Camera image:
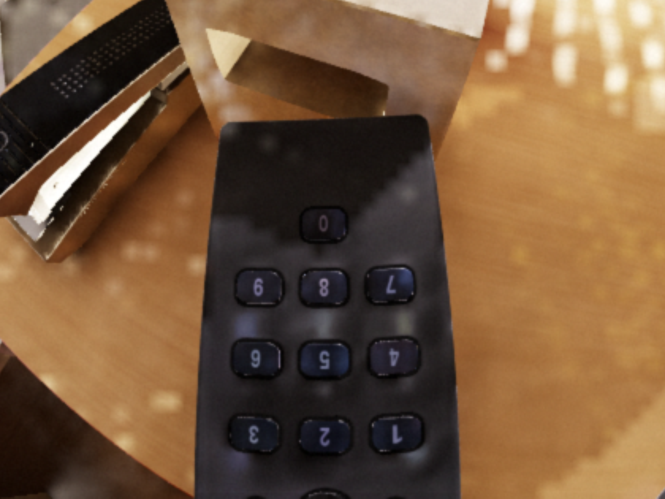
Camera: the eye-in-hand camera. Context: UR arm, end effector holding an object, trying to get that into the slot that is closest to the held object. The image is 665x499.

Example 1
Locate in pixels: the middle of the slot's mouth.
(293, 80)

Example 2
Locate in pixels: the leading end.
(325, 135)

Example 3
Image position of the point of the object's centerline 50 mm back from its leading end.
(327, 367)

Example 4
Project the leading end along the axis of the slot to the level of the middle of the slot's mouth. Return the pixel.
(345, 93)

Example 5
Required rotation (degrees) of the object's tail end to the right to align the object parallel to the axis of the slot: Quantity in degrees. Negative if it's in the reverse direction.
-23

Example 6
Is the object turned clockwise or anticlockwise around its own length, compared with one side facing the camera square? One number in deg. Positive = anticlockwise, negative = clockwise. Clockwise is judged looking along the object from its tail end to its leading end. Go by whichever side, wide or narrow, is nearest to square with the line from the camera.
3

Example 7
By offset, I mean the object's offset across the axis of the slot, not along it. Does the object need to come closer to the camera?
No.

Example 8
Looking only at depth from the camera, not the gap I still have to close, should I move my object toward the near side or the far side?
Toward the far side.

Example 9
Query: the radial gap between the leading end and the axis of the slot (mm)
13.8 mm
